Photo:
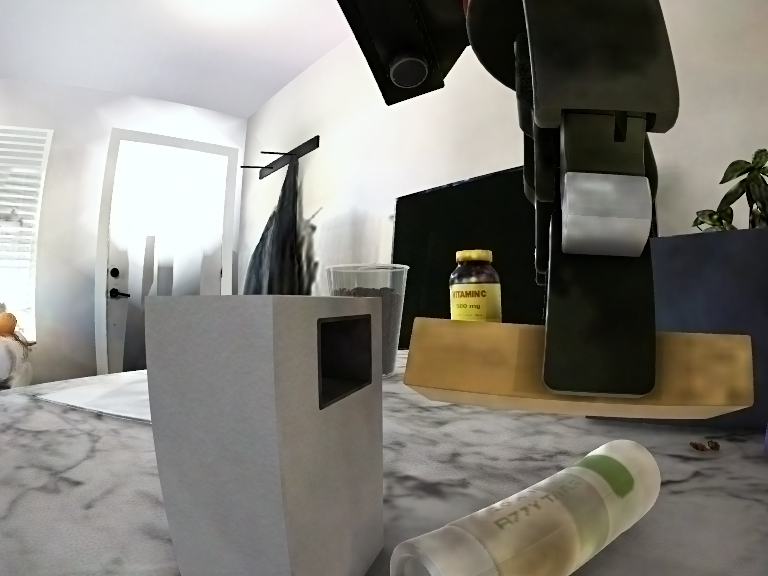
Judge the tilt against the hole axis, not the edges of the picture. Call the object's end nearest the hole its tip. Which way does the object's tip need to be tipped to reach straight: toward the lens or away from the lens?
Toward the lens, by 1.9°.
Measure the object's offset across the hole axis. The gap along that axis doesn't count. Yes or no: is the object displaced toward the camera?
No
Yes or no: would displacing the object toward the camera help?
Yes
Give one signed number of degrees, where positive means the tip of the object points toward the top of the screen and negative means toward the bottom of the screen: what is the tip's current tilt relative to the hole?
4.2
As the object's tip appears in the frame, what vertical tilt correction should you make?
Tip tilted down
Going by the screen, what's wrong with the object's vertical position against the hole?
It's low
